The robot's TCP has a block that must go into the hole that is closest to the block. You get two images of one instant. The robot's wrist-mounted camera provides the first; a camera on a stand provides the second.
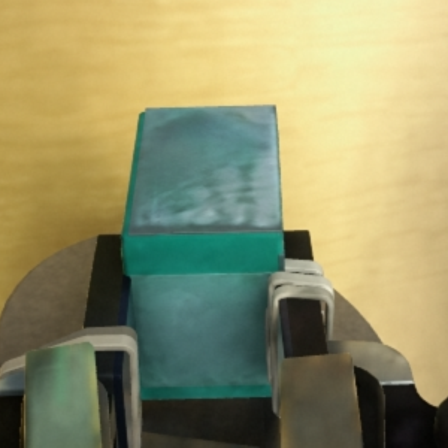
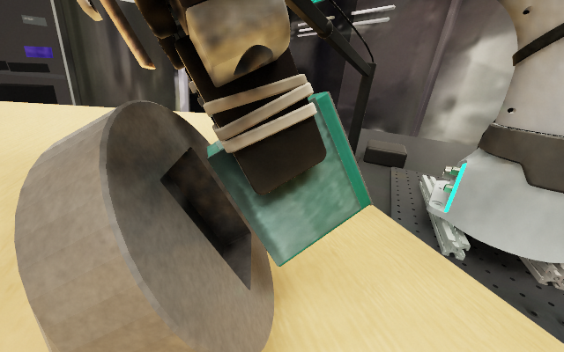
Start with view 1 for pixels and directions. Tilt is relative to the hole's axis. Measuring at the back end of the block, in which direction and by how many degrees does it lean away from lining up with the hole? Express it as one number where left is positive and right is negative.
+15°
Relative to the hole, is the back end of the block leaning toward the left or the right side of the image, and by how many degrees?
Toward the left side, 15 degrees
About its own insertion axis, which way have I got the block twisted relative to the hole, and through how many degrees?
Clockwise, through 2 degrees.
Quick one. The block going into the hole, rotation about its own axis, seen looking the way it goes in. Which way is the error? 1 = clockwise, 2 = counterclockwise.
1
